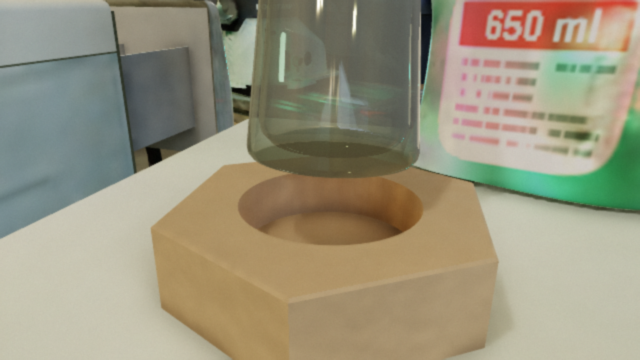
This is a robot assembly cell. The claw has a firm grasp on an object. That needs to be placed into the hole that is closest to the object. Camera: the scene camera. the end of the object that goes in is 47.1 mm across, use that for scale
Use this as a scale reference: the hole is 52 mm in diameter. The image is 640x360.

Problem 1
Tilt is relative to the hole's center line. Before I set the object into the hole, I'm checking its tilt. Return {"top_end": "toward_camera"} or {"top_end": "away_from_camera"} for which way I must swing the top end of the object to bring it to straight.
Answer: {"top_end": "toward_camera"}
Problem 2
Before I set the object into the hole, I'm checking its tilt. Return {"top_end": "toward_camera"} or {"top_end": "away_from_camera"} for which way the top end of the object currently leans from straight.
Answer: {"top_end": "away_from_camera"}
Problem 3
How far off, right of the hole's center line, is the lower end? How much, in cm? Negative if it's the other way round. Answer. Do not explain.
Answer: 0.0
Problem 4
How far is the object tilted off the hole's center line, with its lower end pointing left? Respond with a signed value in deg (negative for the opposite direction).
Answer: 2
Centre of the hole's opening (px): (330, 201)
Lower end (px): (332, 162)
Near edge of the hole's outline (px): (329, 245)
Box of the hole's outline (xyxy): [238, 170, 423, 245]
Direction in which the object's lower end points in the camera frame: [-0.05, 0.98, -0.20]
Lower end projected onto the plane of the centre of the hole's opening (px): (331, 201)
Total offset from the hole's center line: 0.1 cm
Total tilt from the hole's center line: 32°
